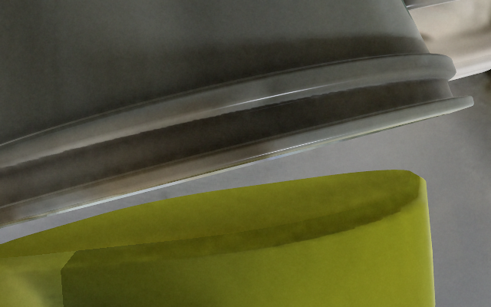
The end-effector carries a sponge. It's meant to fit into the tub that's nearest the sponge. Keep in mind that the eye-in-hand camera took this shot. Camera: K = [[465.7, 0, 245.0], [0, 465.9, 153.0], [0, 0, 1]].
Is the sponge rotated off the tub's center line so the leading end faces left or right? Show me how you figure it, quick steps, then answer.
Leading end at [213, 204]
20 mm back along its center line: [228, 295]
If it were straight, that would be at [237, 294]
The difference has a component of 8.5 px left
At about 4.68 px/mm, that's 8.5 / 4.68 = 1.8 mm
Its rear end leans asin(1.8 / 20) = 5° that way, so its leading end points right
Final answer: Right

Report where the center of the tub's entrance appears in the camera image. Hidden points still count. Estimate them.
[208, 172]

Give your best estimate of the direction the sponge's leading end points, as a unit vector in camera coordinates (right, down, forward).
[-0.17, -0.99, 0.00]

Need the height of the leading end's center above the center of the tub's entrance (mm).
7.2 mm

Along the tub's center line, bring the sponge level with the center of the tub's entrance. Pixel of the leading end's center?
[204, 172]

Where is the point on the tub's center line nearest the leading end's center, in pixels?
[215, 198]
